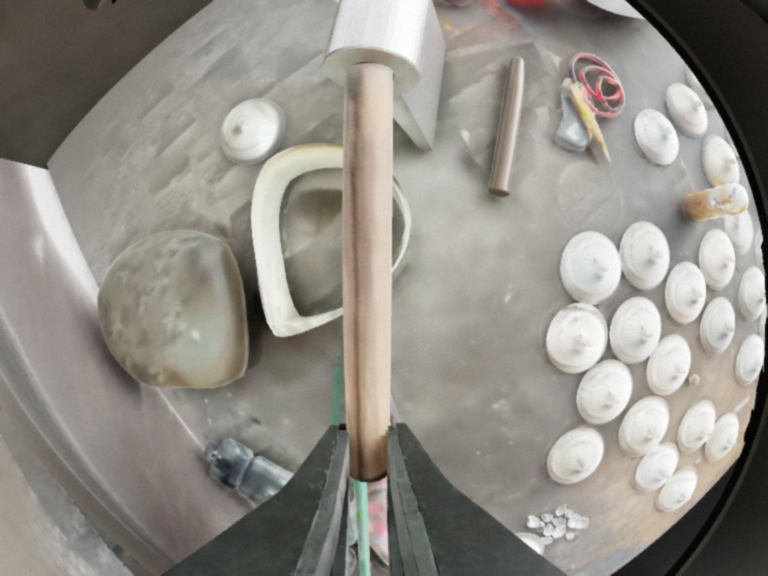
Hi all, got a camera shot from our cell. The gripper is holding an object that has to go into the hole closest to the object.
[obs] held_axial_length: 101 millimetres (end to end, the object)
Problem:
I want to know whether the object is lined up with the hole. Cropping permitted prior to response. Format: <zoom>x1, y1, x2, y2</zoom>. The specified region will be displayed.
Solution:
<zoom>180, 0, 450, 270</zoom>
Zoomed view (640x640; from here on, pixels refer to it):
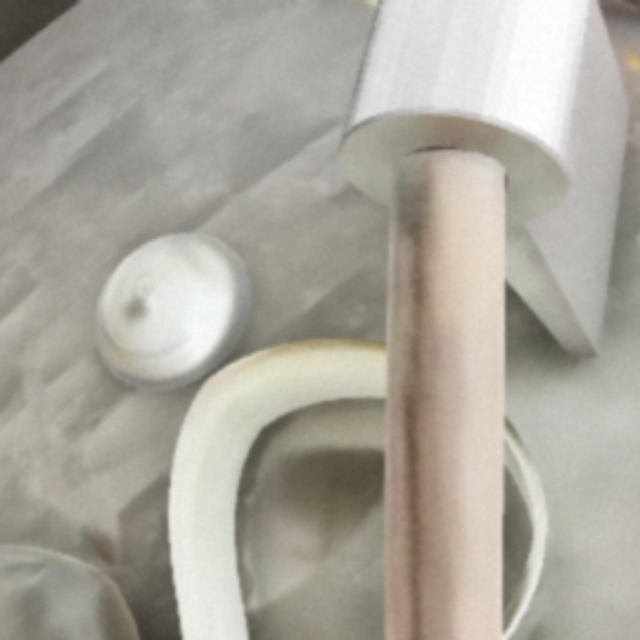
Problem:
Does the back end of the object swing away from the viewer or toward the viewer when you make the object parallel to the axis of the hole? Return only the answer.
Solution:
toward
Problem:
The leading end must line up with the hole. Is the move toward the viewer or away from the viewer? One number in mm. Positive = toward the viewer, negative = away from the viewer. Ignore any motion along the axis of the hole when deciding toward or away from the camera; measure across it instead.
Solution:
-7.7
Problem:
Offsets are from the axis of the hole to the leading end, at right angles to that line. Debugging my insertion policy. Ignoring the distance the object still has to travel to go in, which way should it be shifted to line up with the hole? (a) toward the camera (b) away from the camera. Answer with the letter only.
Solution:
b
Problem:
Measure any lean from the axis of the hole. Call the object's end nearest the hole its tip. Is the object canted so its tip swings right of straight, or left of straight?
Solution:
Left
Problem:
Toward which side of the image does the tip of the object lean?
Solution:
Left
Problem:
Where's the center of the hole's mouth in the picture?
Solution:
(452, 175)
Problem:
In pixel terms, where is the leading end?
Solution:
(447, 171)
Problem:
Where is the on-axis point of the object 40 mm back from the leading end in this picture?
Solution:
(443, 575)
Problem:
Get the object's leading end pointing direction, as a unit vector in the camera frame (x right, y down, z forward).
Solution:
[0.01, -0.98, -0.17]
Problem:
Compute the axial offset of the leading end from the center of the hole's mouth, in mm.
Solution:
4.0 mm
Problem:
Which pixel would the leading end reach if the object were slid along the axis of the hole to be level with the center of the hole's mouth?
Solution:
(454, 139)
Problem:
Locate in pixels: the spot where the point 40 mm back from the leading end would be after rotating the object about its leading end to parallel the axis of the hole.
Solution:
(376, 570)
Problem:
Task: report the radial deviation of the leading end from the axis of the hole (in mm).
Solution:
7.7 mm
